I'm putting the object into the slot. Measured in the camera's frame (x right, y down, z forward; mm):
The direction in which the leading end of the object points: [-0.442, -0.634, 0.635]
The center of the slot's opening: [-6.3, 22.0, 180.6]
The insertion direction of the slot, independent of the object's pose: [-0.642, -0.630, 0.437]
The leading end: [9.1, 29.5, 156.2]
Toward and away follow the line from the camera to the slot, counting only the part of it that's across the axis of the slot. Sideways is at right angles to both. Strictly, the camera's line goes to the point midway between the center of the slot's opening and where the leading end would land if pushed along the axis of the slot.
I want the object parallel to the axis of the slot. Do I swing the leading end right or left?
Left

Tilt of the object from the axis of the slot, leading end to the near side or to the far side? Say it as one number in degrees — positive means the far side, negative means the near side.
+13.0

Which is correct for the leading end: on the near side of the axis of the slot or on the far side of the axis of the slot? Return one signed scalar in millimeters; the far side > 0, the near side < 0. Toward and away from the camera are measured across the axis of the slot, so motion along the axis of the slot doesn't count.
-15.4
